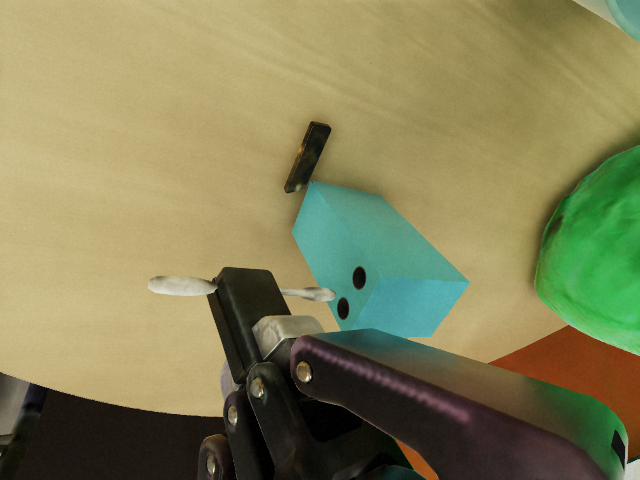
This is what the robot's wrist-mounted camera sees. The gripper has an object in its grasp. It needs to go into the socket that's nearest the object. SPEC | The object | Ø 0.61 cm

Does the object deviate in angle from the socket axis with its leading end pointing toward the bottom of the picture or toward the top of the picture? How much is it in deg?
down, 0.8°

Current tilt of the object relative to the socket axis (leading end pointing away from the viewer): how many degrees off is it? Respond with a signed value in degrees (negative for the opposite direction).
15.1

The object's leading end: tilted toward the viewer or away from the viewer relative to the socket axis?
away

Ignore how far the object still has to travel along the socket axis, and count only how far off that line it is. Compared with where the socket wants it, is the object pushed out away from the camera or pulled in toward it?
Pulled in

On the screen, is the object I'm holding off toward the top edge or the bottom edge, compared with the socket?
top

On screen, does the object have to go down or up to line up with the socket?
Down

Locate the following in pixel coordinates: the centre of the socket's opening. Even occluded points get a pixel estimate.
[342, 308]

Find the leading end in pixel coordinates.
[334, 295]

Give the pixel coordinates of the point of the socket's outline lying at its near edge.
[348, 308]

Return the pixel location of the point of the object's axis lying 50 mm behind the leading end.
[240, 289]

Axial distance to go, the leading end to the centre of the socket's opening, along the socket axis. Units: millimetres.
6 mm

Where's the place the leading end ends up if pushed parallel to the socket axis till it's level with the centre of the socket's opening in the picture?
[345, 295]
